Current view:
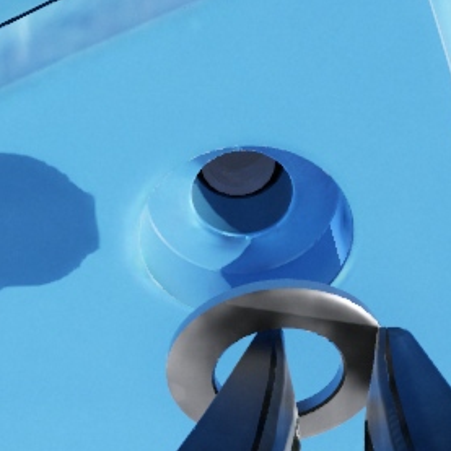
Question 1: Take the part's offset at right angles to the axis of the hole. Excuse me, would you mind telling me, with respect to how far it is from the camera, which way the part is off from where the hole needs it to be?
Too near the camera
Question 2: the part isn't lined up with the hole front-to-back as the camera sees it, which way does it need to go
back, away from the camera
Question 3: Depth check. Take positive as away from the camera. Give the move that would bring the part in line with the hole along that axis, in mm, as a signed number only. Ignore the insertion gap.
+9
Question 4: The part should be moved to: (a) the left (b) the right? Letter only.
a
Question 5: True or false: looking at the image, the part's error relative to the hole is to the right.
True
